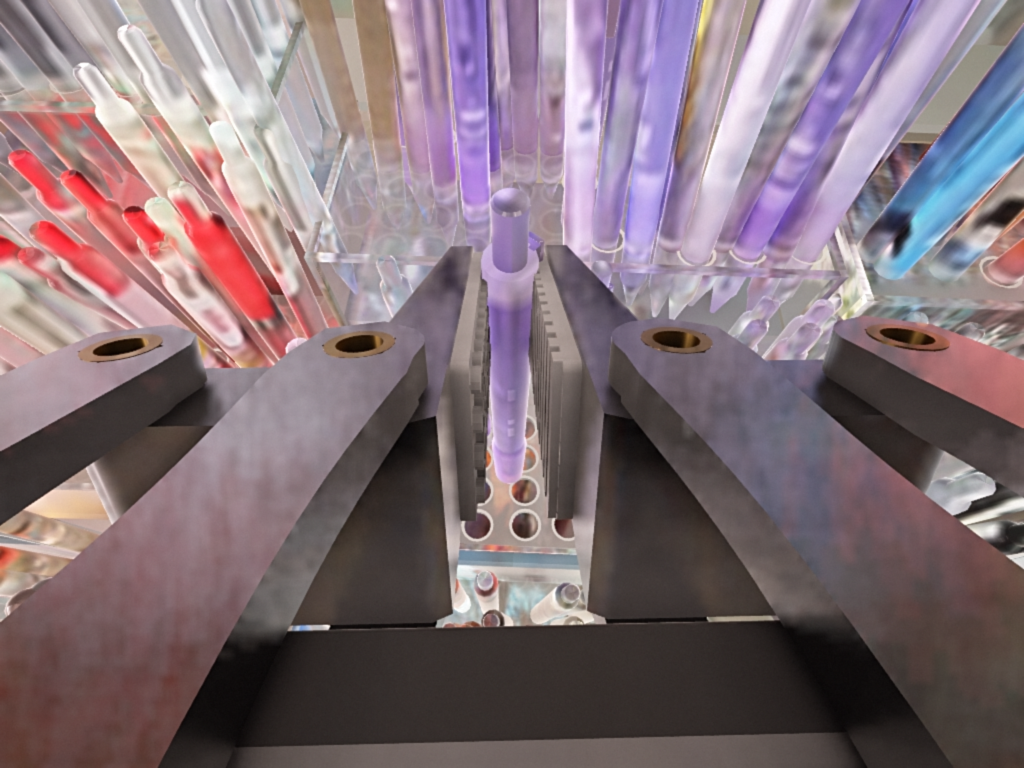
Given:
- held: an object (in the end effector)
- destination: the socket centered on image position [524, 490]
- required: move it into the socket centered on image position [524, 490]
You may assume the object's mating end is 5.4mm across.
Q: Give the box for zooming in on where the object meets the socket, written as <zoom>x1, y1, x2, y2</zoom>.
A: <zoom>440, 420, 550, 530</zoom>
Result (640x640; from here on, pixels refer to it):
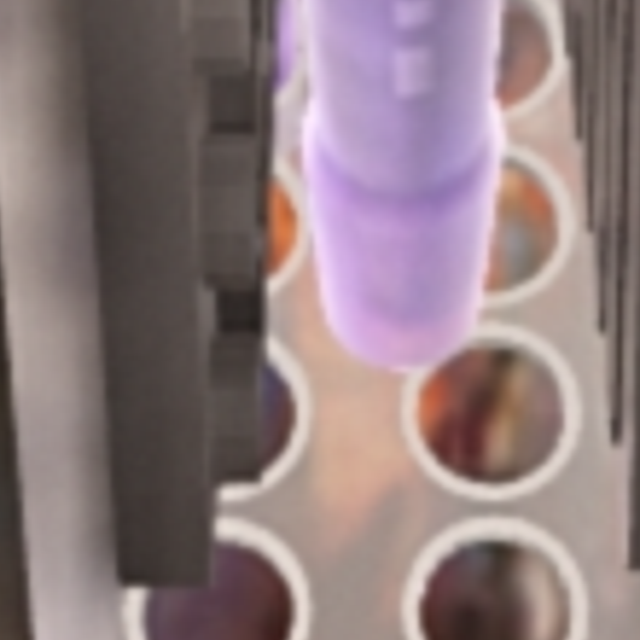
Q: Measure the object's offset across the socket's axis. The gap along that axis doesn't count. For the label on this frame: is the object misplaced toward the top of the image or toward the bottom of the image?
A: Bottom
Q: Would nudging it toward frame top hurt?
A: No
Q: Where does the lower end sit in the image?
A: [401, 362]
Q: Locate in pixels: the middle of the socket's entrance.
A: [491, 409]
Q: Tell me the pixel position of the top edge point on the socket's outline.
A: [490, 335]
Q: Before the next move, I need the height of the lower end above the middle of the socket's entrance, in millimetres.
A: 22.7
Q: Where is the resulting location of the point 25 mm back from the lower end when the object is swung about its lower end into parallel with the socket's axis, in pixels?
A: [403, 249]
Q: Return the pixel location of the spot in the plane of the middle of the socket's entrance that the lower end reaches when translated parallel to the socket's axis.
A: [400, 446]
